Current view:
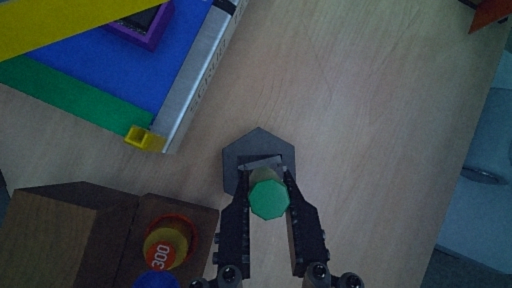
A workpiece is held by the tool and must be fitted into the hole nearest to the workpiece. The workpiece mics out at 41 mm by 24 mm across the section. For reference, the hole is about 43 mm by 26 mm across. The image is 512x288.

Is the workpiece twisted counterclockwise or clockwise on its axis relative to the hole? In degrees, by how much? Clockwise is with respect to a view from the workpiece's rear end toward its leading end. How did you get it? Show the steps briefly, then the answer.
Across its leading end, its midline runs from (240, 178) to (283, 167)
Matched to the hole, that would run from (239, 173) to (283, 171)
So it's rolled about 12° counterclockwise
Answer: 12 deg counterclockwise
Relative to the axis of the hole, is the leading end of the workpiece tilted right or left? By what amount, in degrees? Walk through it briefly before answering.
Leading end at (261, 172)
50 mm back along its center line: (264, 180)
If it were straight, that would be at (272, 176)
The difference has a component of 8.6 px left
At about 1.33 px/mm, that's 8.6 / 1.33 = 6.5 mm
Its rear end leans asin(6.5 / 50) = 7° that way, so its leading end points right
Answer: 7 deg right
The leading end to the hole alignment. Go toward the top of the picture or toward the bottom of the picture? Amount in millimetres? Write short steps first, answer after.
Leading end at (261, 172), hole at (260, 168)
Gap along the axis ≈ 4.9 mm
Pushed straight in, it lands at (260, 172)
Its miss has a component of 3.9 px toward the bottom of the picture
Scale that way ≈ 1.06 px/mm
Offset = 3.9 / 1.06 = 3.7 mm
Answer: 3.7 mm up
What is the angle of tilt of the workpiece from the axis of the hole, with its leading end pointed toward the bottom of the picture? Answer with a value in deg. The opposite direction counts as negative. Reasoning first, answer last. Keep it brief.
Leading end at (261, 172)
50 mm back along its center line: (264, 180)
If it were straight, that would be at (272, 176)
The difference has a component of 3.6 px toward the bottom of the picture
At about 1.36 px/mm, that's 3.6 / 1.36 = 2.6 mm
Its rear end leans asin(2.6 / 50) = 3° that way, so its leading end points toward the top of the picture
Answer: -3
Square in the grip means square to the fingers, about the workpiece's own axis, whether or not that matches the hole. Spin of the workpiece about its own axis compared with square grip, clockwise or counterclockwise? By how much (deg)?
13 deg counterclockwise
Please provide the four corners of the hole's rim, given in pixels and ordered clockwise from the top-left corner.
(237, 155), (281, 153), (283, 181), (238, 183)
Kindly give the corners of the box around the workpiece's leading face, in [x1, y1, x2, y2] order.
[237, 154, 286, 190]
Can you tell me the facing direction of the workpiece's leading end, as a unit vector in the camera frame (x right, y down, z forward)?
[-0.02, -0.01, 1.00]
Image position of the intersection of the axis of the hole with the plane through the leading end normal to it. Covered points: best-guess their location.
(261, 168)
